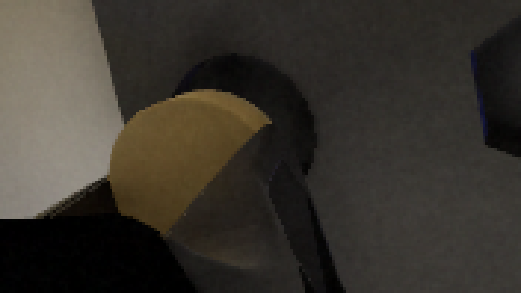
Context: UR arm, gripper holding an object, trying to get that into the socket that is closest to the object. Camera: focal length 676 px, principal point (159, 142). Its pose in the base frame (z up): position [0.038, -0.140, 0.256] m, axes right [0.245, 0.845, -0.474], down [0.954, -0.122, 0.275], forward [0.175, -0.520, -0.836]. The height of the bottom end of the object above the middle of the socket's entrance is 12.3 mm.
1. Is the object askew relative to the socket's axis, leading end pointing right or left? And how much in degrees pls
7° left
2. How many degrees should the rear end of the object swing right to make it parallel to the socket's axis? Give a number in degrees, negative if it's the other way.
-7
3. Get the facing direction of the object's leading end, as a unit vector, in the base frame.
[0.08, -0.15, -0.99]
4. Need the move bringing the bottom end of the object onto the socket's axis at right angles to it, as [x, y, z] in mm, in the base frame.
[-3.9, 1.8, 0.0]
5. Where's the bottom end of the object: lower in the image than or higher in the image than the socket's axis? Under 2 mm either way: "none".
lower
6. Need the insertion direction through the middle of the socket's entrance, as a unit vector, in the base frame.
[0.00, 0.00, -1.00]
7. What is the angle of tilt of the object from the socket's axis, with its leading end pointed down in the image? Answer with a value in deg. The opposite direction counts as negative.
7
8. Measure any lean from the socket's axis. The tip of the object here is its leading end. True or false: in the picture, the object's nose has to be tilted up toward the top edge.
True
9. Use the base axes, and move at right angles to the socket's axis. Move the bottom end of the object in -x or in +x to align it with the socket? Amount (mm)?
4 mm -x
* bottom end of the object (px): (209, 170)
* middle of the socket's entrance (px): (237, 133)
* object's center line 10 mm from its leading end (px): (193, 182)
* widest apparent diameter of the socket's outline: 159 px
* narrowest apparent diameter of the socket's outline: 142 px
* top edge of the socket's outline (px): (240, 54)
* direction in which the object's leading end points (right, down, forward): [0.36, -0.18, 0.91]
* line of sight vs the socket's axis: 27°
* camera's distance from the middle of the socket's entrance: 14.2 cm
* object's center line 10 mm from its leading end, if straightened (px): (187, 187)
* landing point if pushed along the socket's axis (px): (233, 152)
